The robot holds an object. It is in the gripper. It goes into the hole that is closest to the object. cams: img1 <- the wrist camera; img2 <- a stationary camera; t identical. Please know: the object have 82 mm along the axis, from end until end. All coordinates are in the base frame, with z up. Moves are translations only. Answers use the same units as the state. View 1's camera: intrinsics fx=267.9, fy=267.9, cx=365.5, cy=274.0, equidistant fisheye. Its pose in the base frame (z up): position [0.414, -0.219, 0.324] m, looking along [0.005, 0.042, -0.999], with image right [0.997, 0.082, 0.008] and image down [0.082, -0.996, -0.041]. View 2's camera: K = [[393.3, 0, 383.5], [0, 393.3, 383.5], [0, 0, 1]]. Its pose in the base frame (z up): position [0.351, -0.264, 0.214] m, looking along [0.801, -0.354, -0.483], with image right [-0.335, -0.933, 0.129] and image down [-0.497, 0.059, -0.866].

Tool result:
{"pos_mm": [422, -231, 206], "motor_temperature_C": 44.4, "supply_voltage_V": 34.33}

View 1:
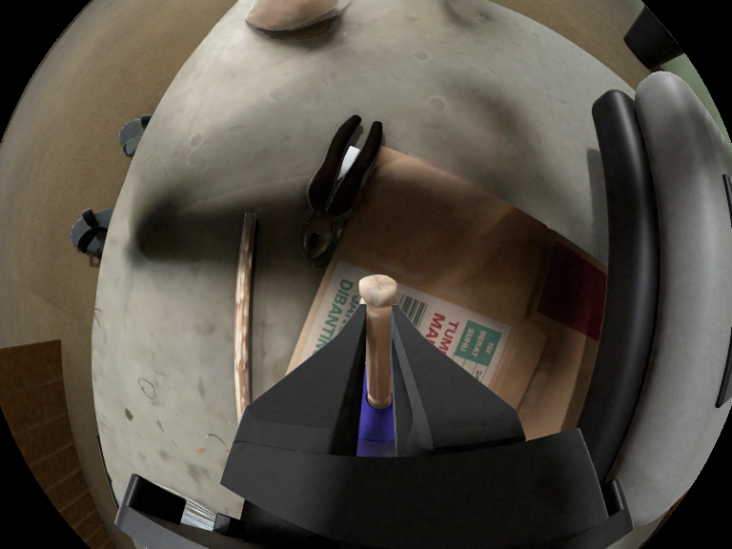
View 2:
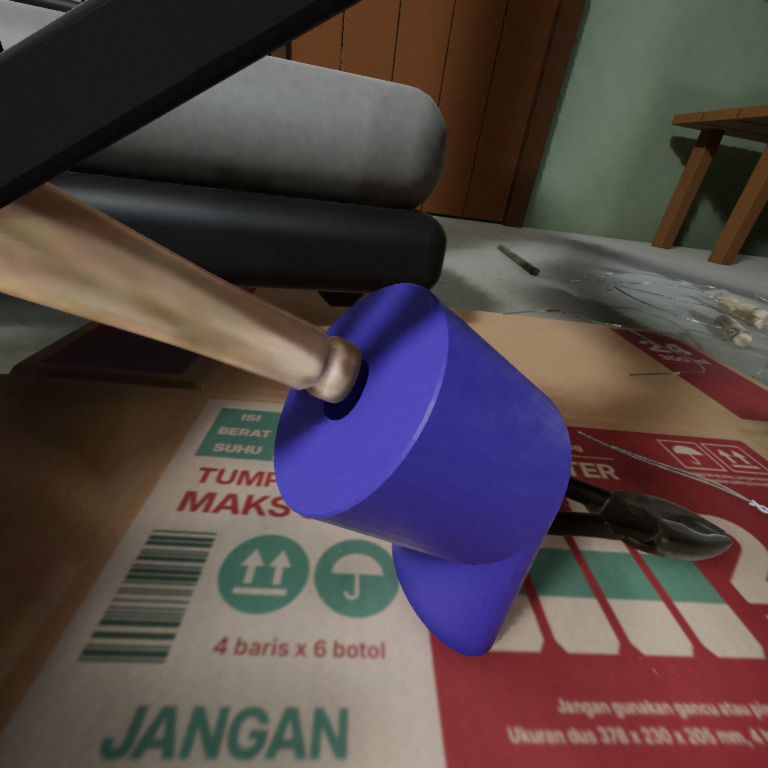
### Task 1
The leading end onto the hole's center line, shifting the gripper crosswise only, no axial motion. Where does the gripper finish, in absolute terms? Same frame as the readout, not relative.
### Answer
[422, -229, 204]
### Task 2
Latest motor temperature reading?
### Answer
44.4 C
